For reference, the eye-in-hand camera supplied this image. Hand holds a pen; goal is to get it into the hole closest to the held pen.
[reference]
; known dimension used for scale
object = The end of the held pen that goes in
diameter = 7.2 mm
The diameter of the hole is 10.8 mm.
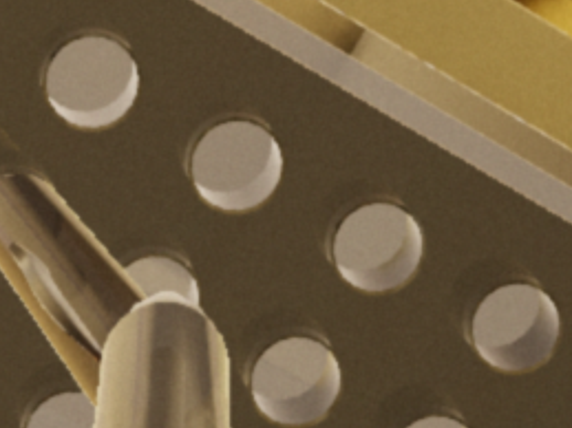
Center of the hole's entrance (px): (92,82)
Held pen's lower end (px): (167,308)
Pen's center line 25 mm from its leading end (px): (163,394)
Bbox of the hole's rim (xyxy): [46, 36, 137, 126]
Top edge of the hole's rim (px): (92,36)
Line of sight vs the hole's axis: 12°
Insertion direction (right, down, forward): [-0.15, -0.09, 0.99]
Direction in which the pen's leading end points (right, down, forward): [-0.01, -0.07, 1.00]

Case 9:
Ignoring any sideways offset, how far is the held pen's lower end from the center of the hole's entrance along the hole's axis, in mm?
Hard to tell when looking along the axis: about 55 to 84 mm. A side view would settle it.
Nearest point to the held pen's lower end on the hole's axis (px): (167,235)
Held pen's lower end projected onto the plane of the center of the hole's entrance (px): (92,138)

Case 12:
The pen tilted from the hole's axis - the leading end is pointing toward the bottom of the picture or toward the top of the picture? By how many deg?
Down, 1°

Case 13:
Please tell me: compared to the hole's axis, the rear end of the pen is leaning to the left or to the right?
Left

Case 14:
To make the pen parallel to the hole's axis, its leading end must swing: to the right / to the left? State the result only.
Left

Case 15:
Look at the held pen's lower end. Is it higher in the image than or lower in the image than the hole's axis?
Lower

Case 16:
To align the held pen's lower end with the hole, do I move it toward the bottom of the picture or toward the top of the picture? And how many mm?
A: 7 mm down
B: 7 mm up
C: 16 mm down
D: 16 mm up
B
